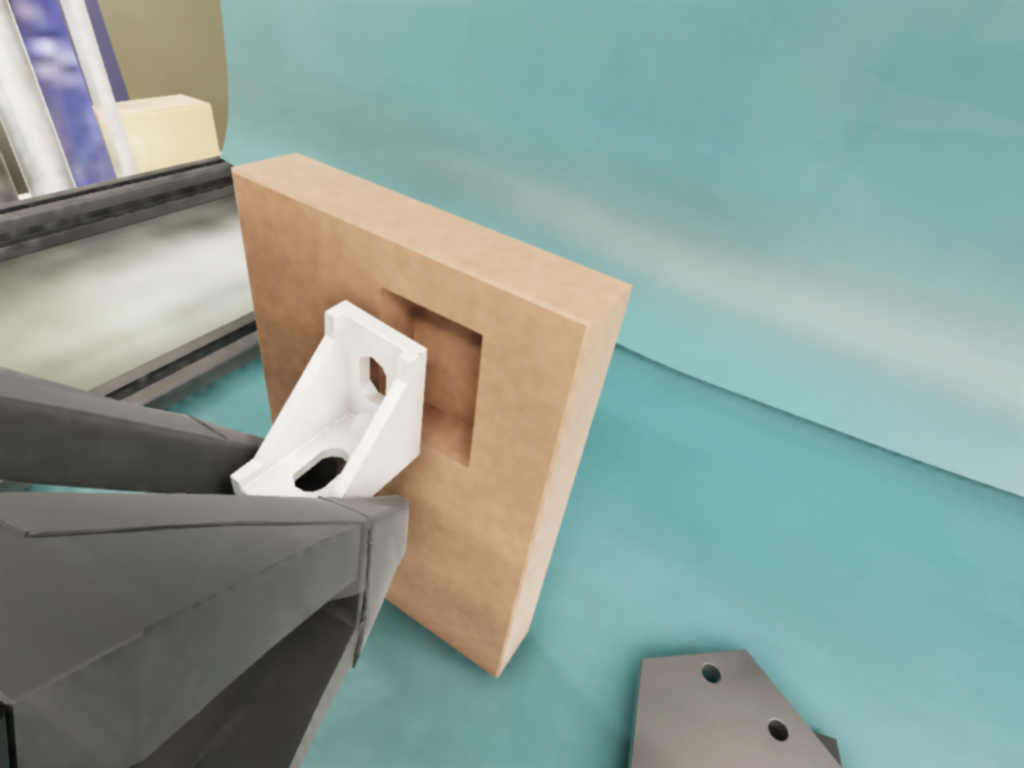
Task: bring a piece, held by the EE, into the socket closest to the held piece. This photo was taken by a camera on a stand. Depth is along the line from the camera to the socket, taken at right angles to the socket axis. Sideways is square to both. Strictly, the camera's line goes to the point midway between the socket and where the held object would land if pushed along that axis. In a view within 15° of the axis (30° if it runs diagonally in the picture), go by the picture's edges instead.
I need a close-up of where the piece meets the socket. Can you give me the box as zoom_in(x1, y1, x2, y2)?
zoom_in(140, 160, 520, 540)
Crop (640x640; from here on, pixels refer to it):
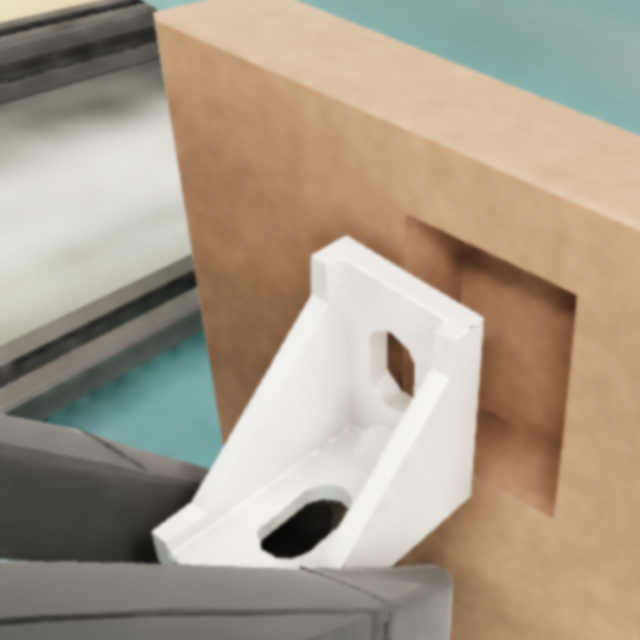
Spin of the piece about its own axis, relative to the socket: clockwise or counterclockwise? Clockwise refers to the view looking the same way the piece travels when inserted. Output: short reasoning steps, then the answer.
Across its leading end, its midline runs from (343, 330) to (479, 415)
Matched to the socket, that would run from (343, 336) to (479, 410)
So it's rolled about 5° clockwise
So: Clockwise
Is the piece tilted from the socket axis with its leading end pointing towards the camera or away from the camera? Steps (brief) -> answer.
Leading end at (409, 372)
20 mm back along its center line: (268, 476)
If it were straight, that would be at (267, 468)
The difference has a component of 4.3 px away from the camera
At about 4.82 px/mm, that's 4.3 / 4.82 = 0.9 mm
Its back end leans asin(0.9 / 20) = 3° that way, so its leading end points towards the camera
So: Towards
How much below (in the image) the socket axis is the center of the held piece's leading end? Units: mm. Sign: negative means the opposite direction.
-4.6
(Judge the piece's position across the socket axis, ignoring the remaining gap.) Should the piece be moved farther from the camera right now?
No
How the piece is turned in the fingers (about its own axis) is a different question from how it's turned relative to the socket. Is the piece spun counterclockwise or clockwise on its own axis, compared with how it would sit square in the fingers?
Clockwise
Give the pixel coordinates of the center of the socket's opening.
(480, 373)
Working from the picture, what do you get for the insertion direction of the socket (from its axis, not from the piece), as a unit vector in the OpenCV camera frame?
[0.52, -0.47, 0.71]
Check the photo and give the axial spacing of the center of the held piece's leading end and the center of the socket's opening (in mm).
3.1
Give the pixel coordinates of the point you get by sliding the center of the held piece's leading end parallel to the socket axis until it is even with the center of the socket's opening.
(428, 359)
